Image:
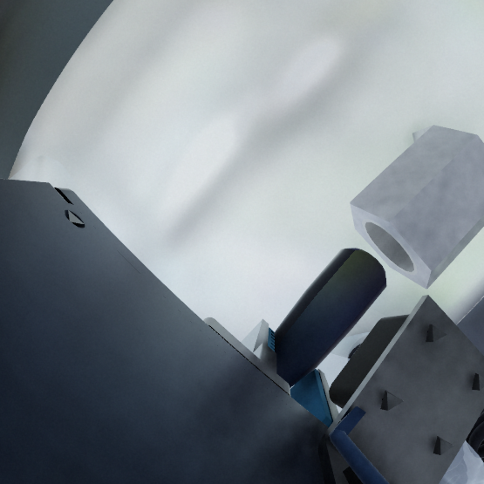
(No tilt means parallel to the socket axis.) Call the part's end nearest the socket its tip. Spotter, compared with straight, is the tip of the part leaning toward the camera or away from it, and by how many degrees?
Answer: Away from the camera, 12°
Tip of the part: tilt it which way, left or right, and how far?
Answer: 4° to the right
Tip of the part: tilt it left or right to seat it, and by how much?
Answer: Right by 4°
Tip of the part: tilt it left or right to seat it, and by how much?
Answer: Right by 4°
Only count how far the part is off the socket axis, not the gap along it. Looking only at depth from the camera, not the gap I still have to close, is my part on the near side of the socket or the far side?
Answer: It's on the near side.
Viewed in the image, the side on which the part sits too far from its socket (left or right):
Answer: Left
